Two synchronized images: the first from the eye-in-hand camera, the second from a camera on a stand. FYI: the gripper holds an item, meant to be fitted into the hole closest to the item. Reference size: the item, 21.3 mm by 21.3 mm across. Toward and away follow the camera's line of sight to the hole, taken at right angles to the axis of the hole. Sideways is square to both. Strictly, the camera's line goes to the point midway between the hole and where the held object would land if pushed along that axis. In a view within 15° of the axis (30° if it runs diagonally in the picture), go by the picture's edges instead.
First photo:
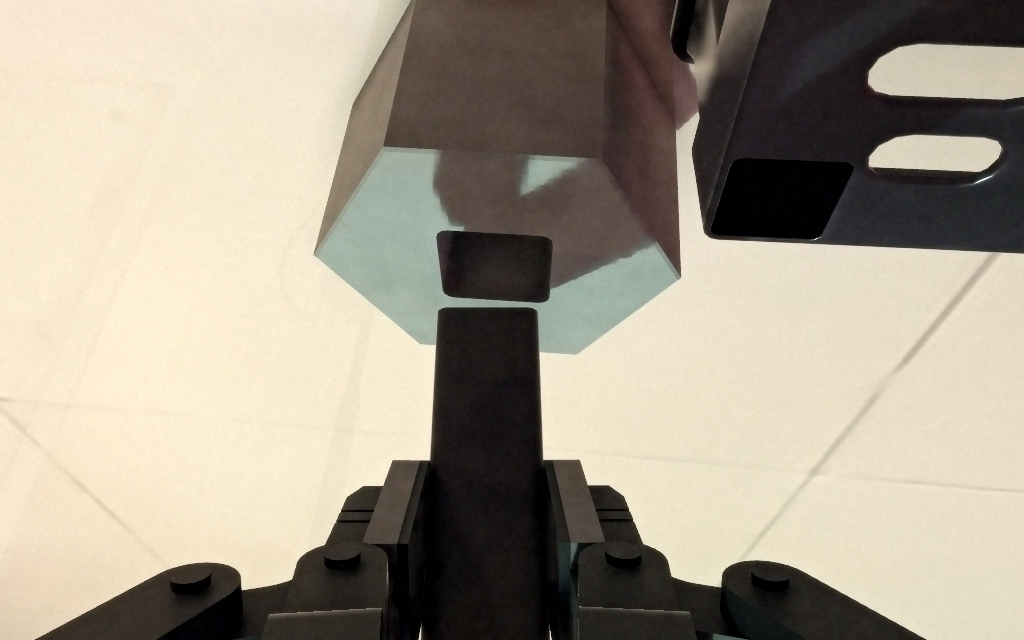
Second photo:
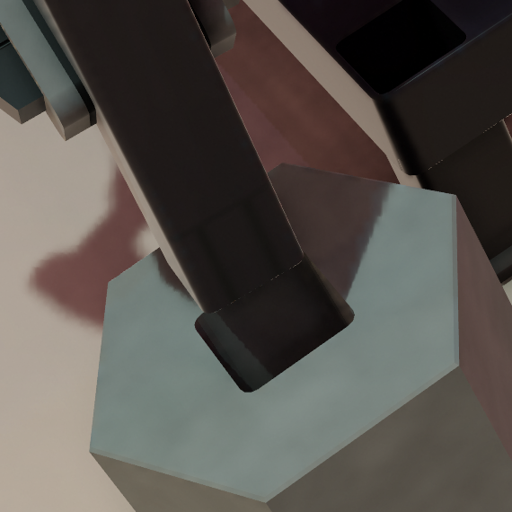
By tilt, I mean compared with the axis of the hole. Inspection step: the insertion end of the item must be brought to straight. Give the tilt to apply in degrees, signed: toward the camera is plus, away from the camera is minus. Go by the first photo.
4°

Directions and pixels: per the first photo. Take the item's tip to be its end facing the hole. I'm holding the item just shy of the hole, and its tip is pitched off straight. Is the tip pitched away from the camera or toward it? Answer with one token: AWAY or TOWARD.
AWAY

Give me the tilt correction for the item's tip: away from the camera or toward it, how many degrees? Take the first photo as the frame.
Toward the camera, 4°

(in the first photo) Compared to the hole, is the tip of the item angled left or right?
Left.
